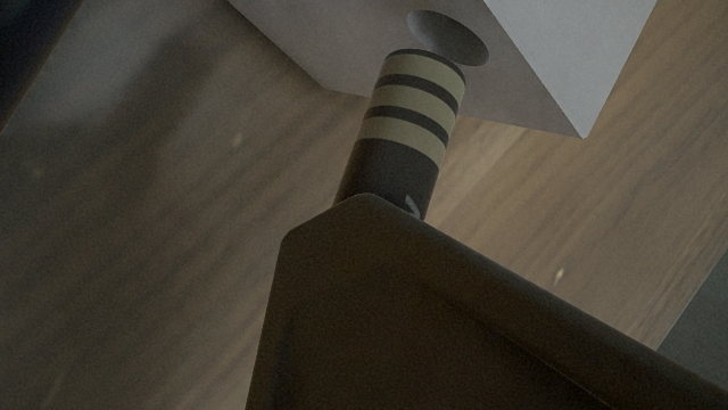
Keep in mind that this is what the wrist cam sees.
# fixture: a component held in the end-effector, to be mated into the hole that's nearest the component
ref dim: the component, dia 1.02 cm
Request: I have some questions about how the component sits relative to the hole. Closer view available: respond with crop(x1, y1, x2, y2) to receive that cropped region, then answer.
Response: crop(300, 0, 610, 310)
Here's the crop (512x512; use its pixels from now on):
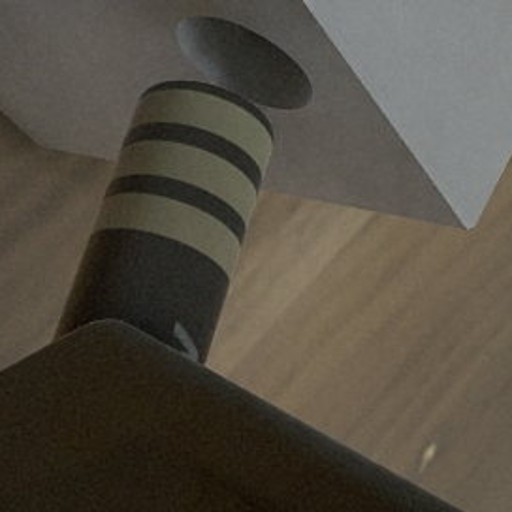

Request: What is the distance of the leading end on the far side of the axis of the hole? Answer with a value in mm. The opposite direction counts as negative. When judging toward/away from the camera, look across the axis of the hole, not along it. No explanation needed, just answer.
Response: -2.3

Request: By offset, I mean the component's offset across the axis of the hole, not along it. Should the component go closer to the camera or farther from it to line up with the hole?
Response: Farther

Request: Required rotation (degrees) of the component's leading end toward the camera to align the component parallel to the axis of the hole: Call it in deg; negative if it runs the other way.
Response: +9.2

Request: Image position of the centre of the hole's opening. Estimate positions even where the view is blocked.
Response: (243, 64)

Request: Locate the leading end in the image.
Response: (210, 107)

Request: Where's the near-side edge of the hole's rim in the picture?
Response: (260, 34)

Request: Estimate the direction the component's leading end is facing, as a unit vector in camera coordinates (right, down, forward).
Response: [0.31, -0.90, 0.30]

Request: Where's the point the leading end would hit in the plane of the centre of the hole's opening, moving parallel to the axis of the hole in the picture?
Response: (243, 49)
